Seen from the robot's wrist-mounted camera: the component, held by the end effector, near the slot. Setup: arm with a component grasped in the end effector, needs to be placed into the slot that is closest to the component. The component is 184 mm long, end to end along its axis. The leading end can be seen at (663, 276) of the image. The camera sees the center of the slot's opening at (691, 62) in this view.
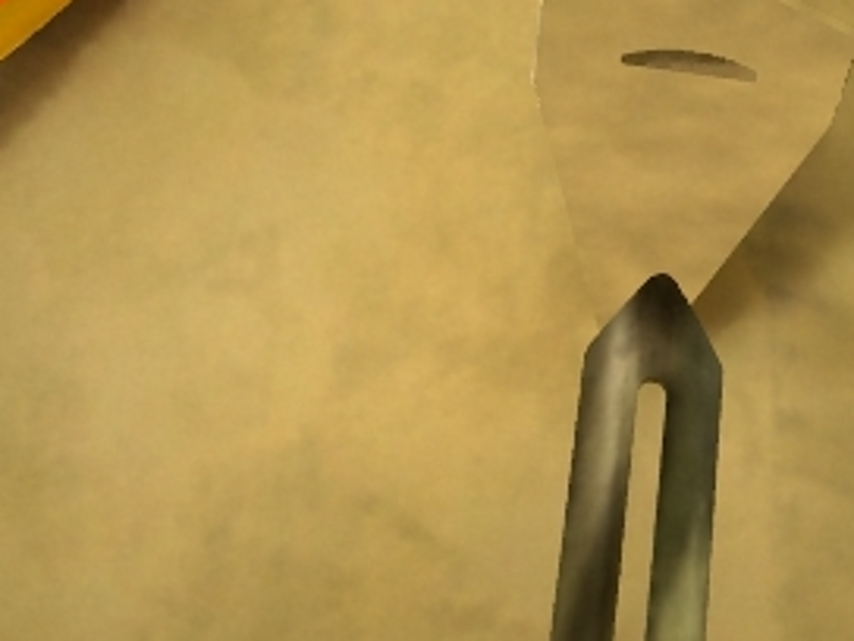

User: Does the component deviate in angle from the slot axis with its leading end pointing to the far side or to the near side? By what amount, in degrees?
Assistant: 13° to the far side
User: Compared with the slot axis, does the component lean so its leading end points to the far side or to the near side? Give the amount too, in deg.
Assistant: 13° to the far side
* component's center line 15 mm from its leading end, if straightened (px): (640, 475)
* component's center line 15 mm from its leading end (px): (643, 454)
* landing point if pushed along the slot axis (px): (688, 64)
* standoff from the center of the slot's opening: 0.0175 m
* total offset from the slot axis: 0.0004 m
